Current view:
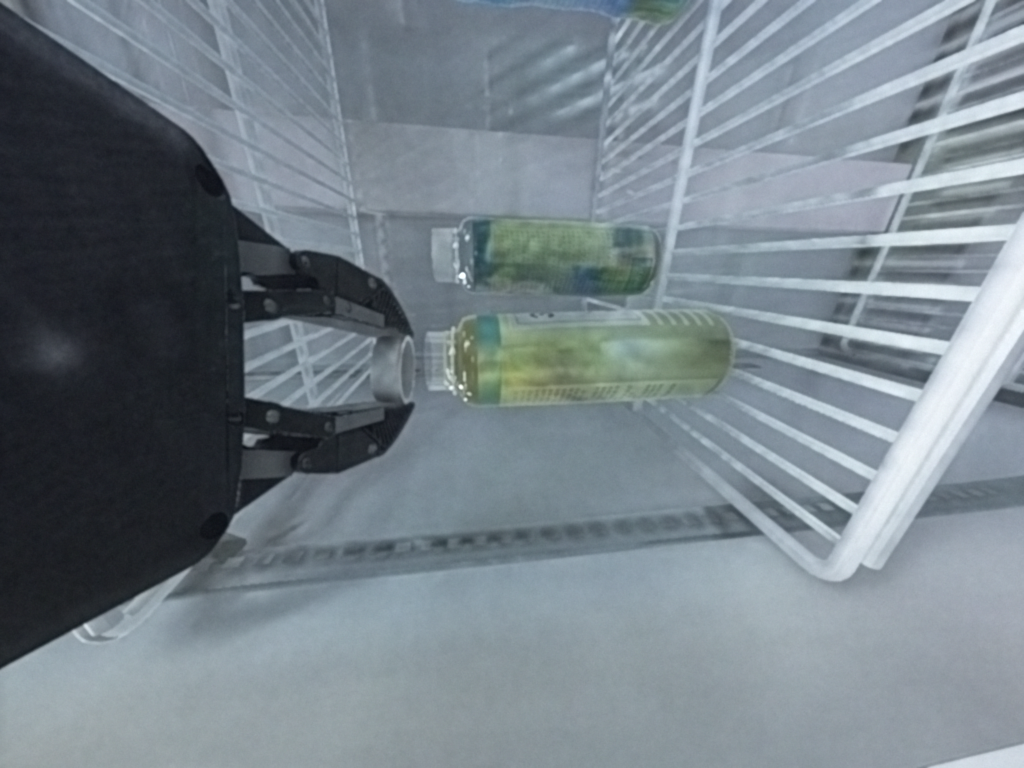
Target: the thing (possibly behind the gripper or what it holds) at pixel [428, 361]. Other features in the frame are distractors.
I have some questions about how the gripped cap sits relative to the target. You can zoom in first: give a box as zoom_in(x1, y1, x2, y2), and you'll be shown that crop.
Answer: zoom_in(350, 290, 480, 420)
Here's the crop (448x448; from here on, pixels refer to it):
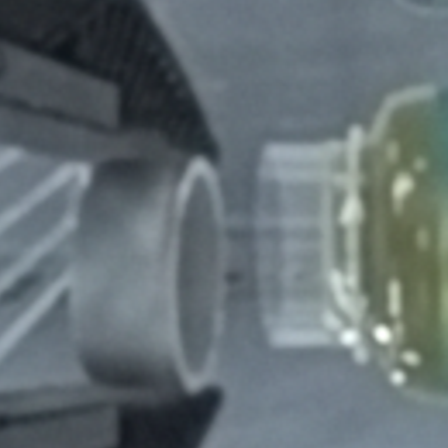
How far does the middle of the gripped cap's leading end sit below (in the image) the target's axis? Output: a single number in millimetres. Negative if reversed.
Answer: 4.8
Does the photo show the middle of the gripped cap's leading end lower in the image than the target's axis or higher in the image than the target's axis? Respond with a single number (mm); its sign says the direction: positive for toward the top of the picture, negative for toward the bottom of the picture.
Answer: -4.8
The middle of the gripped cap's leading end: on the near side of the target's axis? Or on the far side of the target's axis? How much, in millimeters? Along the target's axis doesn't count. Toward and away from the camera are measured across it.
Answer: Unclear from this view: probably between 12.0 mm to the near side and 5.0 mm to the far side. A closer look or another angle would help.
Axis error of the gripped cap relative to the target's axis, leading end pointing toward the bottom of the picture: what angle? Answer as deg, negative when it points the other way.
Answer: 3
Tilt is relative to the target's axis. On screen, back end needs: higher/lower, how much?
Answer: Lower, 3°
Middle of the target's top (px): (270, 246)
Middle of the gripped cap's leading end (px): (200, 275)
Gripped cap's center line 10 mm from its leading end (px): (140, 273)
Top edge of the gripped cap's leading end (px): (202, 157)
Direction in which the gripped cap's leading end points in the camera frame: [0.99, 0.03, 0.13]
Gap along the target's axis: 12.2 mm
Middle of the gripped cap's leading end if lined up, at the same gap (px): (196, 247)
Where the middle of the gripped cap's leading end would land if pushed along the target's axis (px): (273, 274)
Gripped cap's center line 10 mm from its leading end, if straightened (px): (139, 277)
